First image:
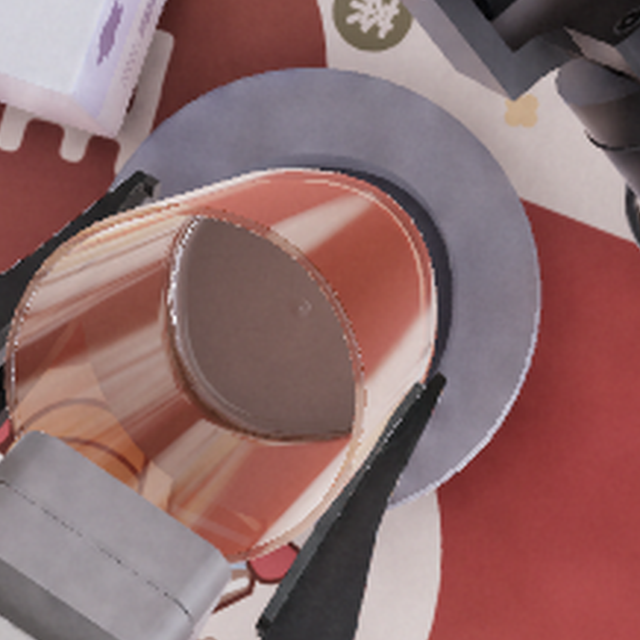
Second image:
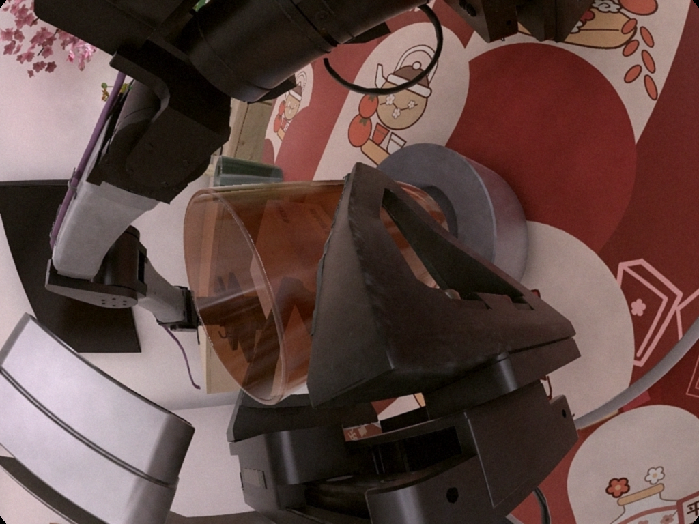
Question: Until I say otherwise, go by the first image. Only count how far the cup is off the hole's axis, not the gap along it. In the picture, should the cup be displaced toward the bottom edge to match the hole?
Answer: No

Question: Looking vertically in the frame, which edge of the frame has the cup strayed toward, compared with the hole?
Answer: The bottom edge

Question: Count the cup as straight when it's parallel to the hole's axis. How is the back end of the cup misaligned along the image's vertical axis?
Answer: Tilted down

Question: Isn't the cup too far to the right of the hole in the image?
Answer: No

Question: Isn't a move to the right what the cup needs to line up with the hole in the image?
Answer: Yes

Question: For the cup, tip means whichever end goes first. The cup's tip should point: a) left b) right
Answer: a

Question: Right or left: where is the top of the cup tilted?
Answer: left
